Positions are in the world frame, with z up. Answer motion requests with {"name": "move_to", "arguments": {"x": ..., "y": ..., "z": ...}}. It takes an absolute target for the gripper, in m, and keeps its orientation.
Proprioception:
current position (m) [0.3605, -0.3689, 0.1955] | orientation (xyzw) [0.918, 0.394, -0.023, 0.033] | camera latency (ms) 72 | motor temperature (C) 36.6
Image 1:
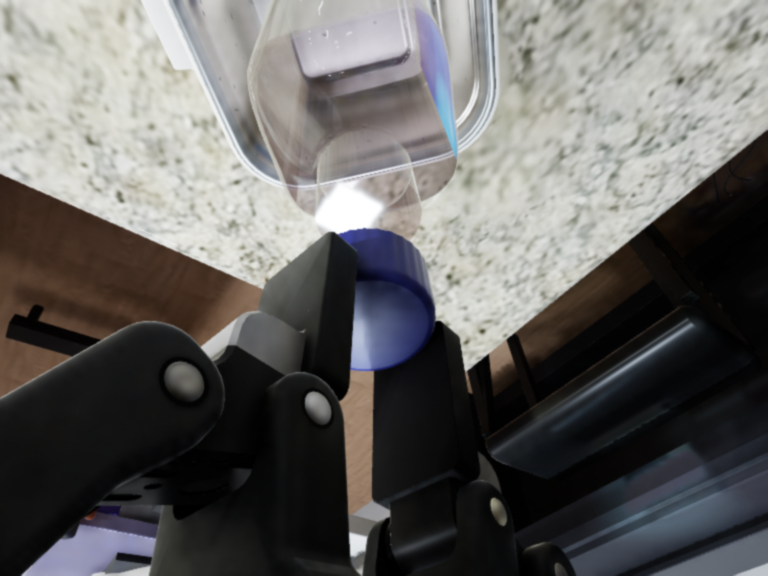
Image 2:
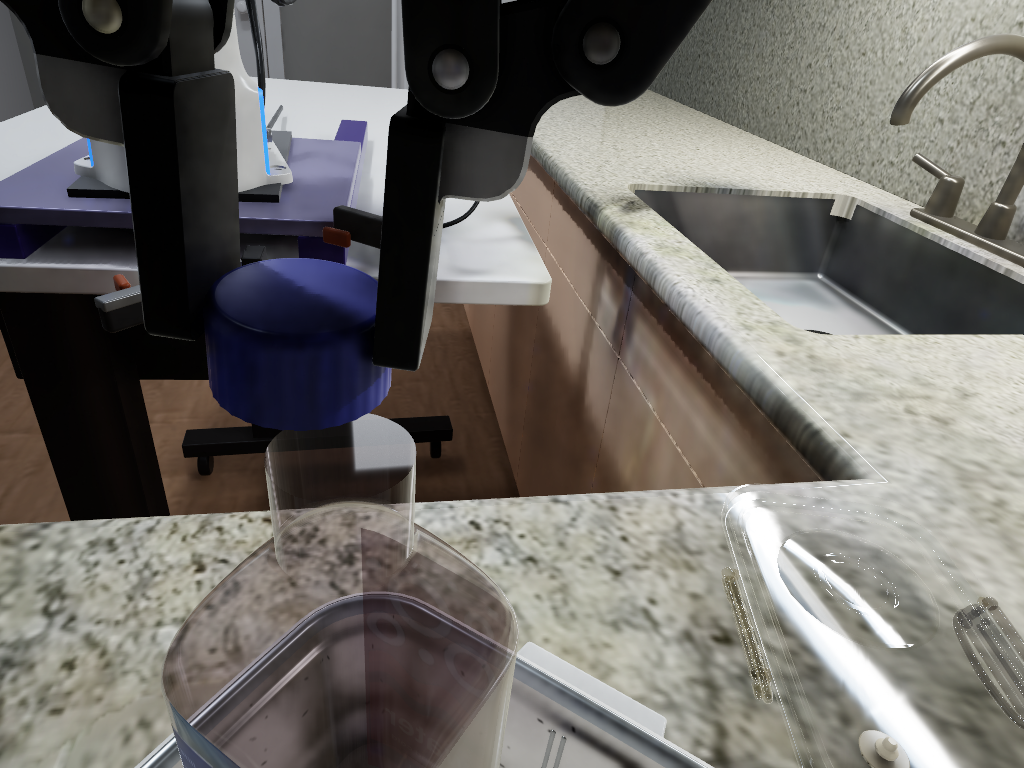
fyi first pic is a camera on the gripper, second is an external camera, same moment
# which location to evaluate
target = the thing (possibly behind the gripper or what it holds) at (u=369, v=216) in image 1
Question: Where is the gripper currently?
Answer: [0.3605, -0.3689, 0.1955]

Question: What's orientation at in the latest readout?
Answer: [0.918, 0.394, -0.023, 0.033]

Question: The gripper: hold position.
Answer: {"name": "move_to", "arguments": {"x": 0.3605, "y": -0.3689, "z": 0.1955}}

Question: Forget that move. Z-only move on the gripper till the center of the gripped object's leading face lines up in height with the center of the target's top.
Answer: {"name": "move_to", "arguments": {"x": 0.3605, "y": -0.3689, "z": 0.1869}}
